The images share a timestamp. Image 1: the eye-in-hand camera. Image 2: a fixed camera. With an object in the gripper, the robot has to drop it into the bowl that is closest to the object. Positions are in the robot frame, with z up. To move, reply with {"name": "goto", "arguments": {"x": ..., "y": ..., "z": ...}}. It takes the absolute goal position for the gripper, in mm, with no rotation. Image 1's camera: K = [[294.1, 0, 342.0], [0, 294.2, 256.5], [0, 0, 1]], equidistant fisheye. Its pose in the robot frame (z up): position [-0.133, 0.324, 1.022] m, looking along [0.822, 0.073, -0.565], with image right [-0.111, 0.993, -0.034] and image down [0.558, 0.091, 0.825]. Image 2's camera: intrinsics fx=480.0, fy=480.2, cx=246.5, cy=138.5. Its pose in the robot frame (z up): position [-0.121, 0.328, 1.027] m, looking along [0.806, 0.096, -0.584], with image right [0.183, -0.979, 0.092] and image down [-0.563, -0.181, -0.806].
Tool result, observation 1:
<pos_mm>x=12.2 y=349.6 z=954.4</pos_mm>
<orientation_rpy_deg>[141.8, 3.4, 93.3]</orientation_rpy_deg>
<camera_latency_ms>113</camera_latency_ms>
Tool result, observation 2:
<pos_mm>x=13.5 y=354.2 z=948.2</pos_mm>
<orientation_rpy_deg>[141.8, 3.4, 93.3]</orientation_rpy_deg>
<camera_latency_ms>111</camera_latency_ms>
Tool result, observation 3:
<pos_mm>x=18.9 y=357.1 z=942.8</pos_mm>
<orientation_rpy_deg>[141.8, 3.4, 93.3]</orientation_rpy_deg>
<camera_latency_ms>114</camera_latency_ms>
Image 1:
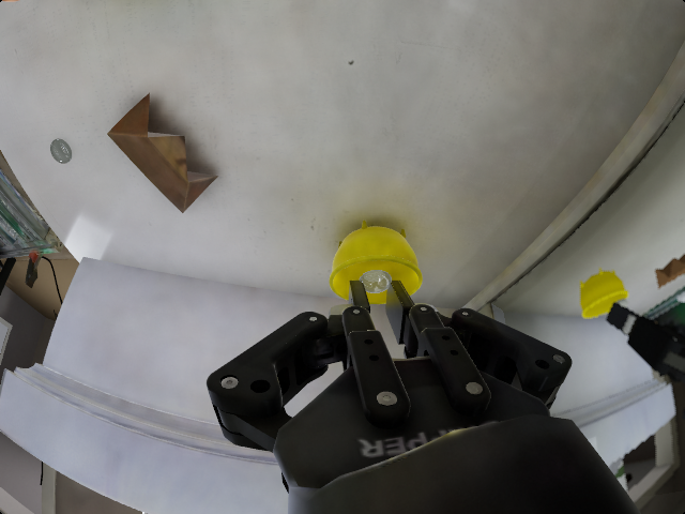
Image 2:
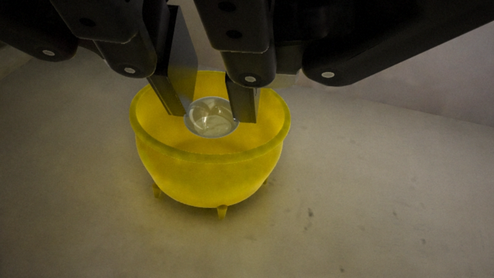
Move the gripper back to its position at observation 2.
{"name": "goto", "arguments": {"x": 13.5, "y": 354.2, "z": 948.2}}

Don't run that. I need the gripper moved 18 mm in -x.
{"name": "goto", "arguments": {"x": 0.9, "y": 357.1, "z": 942.8}}

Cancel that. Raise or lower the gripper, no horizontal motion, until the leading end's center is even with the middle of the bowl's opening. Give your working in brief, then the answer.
Now at x=18.9 y=357.1 z=942.8
Move by x=0.0 y=0.0 z=-2.9
x: 18.9 + 0.0 = 18.9
y: 357.1 + 0.0 = 357.1
z: 942.8 - 2.9 = 939.9
Answer: {"name": "goto", "arguments": {"x": 18.9, "y": 357.1, "z": 939.9}}
